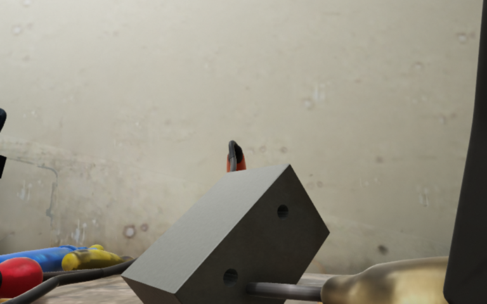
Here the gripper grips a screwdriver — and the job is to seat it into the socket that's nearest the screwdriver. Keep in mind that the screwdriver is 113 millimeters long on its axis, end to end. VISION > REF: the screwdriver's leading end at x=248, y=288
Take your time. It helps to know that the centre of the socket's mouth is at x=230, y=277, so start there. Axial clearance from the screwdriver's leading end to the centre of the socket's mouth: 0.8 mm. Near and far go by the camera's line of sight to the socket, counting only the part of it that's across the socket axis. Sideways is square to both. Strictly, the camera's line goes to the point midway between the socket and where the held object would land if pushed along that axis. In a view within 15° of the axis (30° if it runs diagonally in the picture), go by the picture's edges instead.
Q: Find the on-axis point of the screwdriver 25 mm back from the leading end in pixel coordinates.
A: x=298, y=292

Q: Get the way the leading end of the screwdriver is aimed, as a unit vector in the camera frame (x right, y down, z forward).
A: [-0.60, 0.24, 0.76]

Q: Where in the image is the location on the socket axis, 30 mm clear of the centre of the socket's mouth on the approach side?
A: x=292, y=291

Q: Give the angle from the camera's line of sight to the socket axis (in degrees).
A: 38.1

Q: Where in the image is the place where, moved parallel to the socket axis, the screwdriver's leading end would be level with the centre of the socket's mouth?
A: x=247, y=288

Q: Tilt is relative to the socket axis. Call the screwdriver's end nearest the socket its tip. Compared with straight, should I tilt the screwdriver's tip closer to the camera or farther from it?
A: Closer to the camera.

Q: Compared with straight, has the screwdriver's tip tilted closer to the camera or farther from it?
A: Farther from the camera.

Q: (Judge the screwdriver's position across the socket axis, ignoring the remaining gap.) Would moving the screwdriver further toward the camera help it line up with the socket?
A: Yes

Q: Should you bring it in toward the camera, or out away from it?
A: In toward the camera

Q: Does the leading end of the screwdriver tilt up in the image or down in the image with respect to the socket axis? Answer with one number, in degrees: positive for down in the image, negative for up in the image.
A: +5.3

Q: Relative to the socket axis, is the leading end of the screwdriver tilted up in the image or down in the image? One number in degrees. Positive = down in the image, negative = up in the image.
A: +5.3
